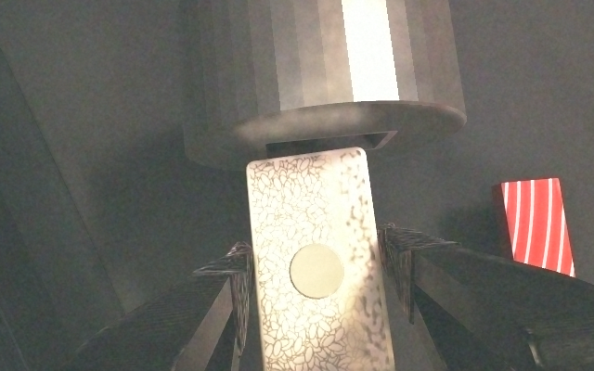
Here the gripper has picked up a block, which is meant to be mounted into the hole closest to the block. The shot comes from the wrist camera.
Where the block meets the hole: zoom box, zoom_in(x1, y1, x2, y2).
zoom_in(160, 41, 490, 371)
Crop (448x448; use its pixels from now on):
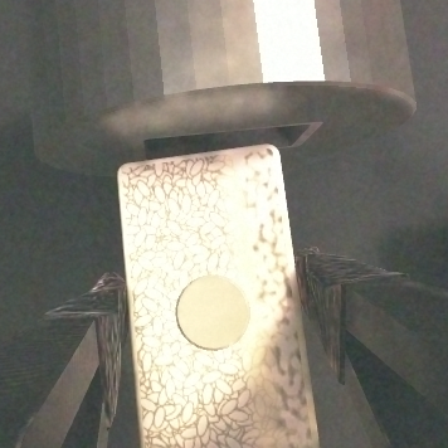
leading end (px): [200, 164]
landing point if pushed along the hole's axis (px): [198, 141]

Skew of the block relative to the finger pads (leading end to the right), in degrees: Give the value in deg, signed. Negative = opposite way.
0
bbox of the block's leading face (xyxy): [116, 140, 276, 184]

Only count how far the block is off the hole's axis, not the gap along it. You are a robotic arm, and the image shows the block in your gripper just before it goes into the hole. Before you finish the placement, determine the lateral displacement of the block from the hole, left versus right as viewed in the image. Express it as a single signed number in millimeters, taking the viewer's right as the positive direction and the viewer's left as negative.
-6.1 mm

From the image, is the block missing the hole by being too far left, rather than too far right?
Yes

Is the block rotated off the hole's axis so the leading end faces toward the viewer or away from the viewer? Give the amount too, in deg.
away, 5 deg

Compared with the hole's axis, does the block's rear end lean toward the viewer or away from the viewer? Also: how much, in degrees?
toward, 5 deg

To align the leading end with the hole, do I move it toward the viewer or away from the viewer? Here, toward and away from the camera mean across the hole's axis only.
away
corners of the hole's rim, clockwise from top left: [143, 139], [311, 123], [291, 146], [146, 159]
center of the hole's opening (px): [223, 143]
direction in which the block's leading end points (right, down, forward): [-0.10, -0.97, 0.22]

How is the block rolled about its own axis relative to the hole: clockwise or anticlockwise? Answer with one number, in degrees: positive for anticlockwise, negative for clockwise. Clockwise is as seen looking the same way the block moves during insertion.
9
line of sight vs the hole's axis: 78 deg

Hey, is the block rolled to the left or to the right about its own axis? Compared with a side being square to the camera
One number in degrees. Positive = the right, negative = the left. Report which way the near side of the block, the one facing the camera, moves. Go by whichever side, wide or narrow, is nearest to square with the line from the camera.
-5
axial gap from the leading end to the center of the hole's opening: 5.7 mm

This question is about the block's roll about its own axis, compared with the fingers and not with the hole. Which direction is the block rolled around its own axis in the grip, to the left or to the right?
left
